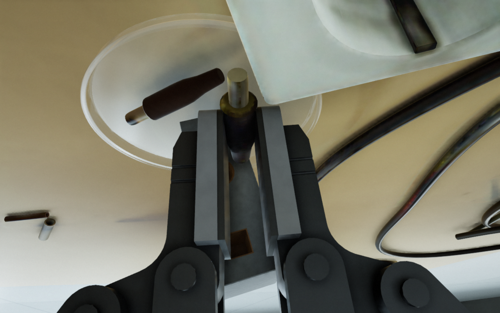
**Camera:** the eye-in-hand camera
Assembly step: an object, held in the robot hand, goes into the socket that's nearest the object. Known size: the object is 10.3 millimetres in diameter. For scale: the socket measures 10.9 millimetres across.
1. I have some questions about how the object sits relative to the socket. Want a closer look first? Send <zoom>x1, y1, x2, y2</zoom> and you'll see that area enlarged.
<zoom>180, 80, 310, 210</zoom>
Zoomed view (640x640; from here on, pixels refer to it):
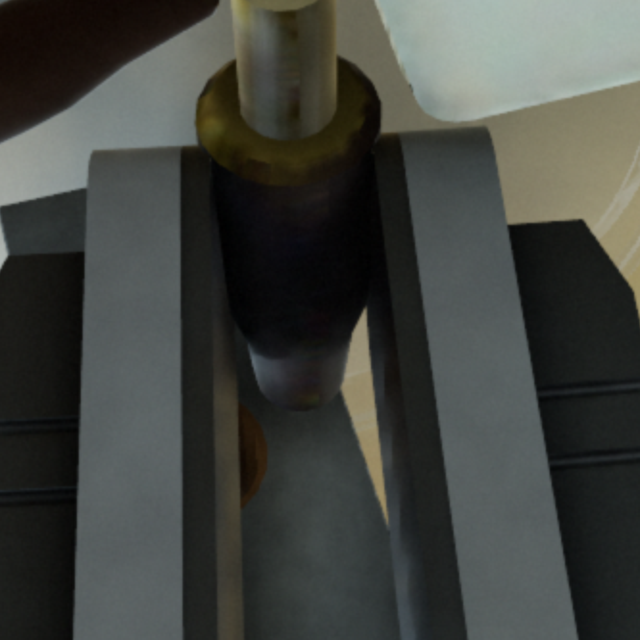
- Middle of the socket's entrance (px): (187, 456)
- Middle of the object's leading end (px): (300, 377)
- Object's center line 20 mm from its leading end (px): (292, 201)
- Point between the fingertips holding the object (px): (299, 324)
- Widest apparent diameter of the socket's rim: 147 px
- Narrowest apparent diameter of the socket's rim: 129 px
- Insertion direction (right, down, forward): [-0.02, 0.50, 0.87]
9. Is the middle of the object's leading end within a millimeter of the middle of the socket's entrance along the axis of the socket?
No
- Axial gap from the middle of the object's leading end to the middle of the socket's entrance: 8.7 mm
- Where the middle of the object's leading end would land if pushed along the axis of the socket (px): (301, 434)
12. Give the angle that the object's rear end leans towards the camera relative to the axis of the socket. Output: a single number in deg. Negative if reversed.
-2
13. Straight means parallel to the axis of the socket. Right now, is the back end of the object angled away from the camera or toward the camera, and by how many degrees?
Away from the camera, 2 degrees
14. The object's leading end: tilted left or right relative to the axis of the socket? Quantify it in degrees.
1° right
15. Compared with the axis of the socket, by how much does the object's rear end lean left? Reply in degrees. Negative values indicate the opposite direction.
1
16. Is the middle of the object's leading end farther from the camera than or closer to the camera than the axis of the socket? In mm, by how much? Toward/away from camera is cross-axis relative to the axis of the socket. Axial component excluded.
1.1 mm farther
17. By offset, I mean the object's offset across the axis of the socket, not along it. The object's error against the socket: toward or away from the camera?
Away
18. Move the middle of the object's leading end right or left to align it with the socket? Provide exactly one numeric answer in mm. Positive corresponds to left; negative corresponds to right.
8.7
